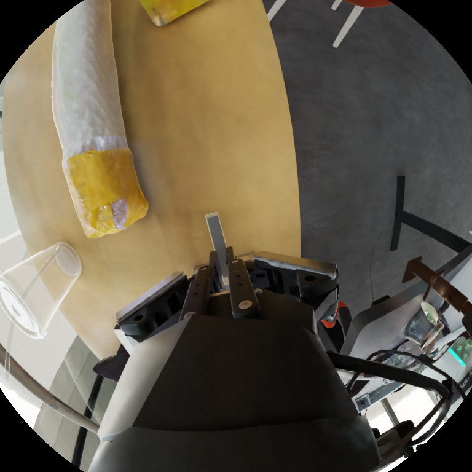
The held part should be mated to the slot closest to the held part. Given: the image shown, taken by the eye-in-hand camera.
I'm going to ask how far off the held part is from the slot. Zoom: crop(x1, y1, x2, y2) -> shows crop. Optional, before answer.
crop(170, 220, 270, 320)
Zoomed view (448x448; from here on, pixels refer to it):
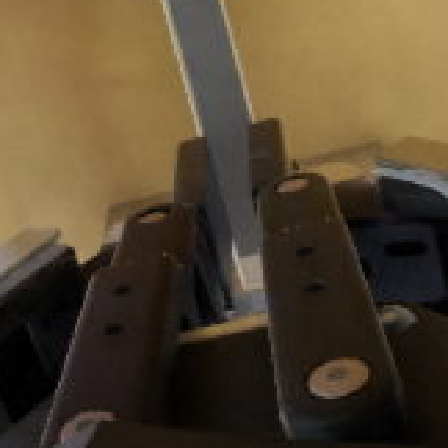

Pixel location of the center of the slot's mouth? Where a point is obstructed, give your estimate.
(257, 301)

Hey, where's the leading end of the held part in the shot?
(270, 282)

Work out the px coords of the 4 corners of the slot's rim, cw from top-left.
(224, 299), (289, 283), (292, 303), (225, 319)

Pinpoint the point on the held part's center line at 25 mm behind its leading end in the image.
(240, 175)

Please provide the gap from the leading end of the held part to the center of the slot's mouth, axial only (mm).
4

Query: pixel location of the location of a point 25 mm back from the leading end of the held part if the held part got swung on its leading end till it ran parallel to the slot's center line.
(240, 186)

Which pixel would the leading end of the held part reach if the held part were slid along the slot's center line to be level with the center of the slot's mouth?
(274, 294)

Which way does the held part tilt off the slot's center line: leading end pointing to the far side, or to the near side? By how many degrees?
13 degrees to the near side
